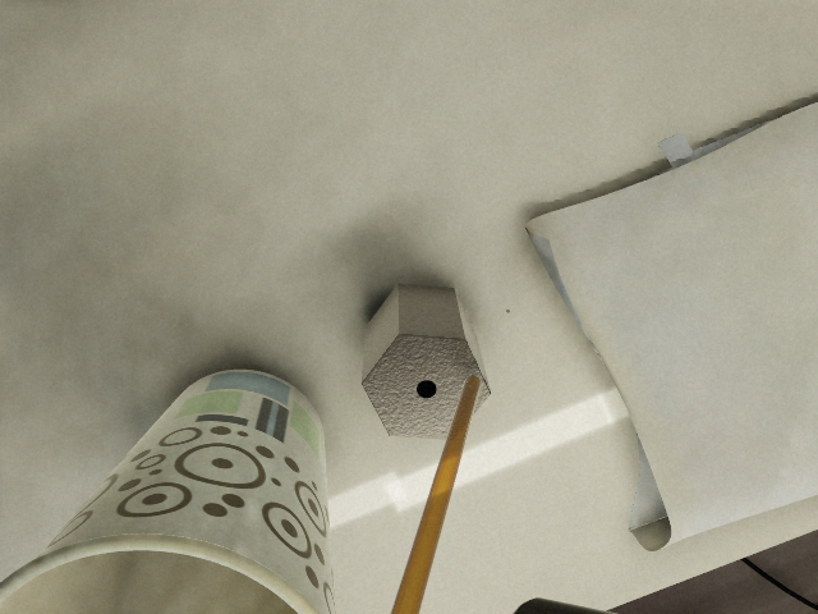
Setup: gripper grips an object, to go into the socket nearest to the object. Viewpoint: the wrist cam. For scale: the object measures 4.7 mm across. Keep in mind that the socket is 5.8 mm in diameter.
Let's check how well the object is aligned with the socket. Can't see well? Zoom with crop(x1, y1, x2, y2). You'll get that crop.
crop(400, 290, 560, 450)
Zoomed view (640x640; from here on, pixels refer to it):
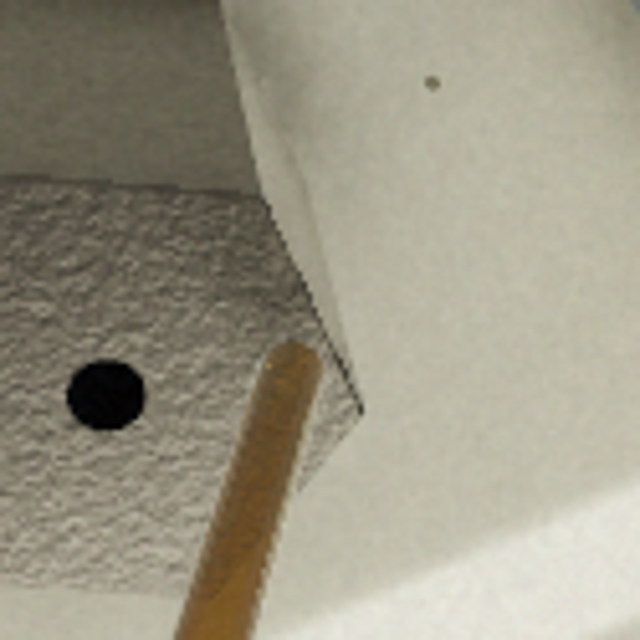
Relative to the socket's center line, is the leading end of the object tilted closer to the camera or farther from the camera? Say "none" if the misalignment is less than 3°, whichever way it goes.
none
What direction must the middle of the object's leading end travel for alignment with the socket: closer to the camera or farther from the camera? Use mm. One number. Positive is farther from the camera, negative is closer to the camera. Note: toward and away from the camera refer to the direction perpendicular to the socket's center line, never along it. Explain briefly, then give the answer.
Leading end at (293, 367), socket at (106, 395)
Gap along the axis ≈ 3.9 mm
Pushed straight in, it lands at (288, 344)
Its miss has a component of 24.7 px closer to the camera
Scale that way ≈ 12.56 px/mm
Offset = 24.7 / 12.56 = 2.0 mm
=> +2.0
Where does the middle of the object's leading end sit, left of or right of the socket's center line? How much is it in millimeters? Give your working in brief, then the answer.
Leading end at (293, 367), socket at (106, 395)
Gap along the axis ≈ 3.9 mm
Pushed straight in, it lands at (288, 344)
Its miss has a component of 187.7 px right
Scale that way ≈ 13.9 px/mm
Offset = 187.7 / 13.9 = 13.5 mm
=> Right, 13.5 mm
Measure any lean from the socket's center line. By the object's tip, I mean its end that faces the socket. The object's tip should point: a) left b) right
a
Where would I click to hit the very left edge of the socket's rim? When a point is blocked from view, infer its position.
(66, 401)
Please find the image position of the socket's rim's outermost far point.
(112, 431)
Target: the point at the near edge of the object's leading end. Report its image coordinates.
(289, 336)
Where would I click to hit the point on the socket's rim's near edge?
(100, 359)
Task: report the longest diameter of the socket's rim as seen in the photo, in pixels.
81 px
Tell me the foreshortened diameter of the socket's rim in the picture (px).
72 px
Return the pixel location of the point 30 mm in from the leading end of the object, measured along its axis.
(233, 569)
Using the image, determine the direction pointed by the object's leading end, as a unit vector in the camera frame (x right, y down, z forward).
[0.20, -0.33, 0.92]
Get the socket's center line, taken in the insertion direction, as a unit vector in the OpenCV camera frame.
[-0.02, -0.34, 0.94]
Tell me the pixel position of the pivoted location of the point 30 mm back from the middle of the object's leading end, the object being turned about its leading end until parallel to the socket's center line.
(338, 577)
